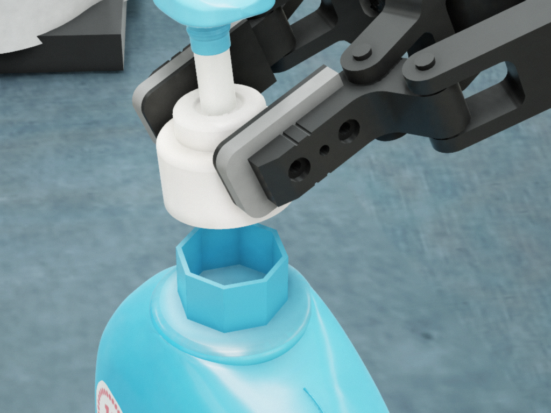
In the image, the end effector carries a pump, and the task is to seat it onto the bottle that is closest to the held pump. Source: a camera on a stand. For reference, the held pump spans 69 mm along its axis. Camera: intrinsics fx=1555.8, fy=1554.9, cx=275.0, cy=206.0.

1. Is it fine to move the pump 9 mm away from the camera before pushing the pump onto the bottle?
No. That move goes the wrong way. Swing the pump's tail end 6 degrees right and 7 degrees toward the camera, pivoting on its leading end. Move the pump 9 mm toward the camera. Then guide it straight on.

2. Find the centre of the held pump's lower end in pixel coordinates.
(230, 192)

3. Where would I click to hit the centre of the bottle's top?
(231, 251)

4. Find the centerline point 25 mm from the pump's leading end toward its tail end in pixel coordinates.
(219, 110)

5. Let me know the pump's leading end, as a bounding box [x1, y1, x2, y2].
[164, 158, 297, 229]

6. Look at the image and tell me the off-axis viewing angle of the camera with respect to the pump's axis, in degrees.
59

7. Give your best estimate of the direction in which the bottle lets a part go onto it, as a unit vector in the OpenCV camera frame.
[0.00, 0.78, 0.63]

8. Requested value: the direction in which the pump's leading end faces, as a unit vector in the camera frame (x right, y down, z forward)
[0.10, 0.84, 0.53]

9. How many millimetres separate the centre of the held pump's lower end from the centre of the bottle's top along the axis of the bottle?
13 mm

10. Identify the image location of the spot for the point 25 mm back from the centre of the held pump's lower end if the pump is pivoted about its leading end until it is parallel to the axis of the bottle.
(228, 115)

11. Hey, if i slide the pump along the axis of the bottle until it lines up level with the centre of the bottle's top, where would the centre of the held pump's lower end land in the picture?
(231, 230)

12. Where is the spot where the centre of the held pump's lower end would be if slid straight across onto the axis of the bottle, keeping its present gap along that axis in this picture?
(231, 213)
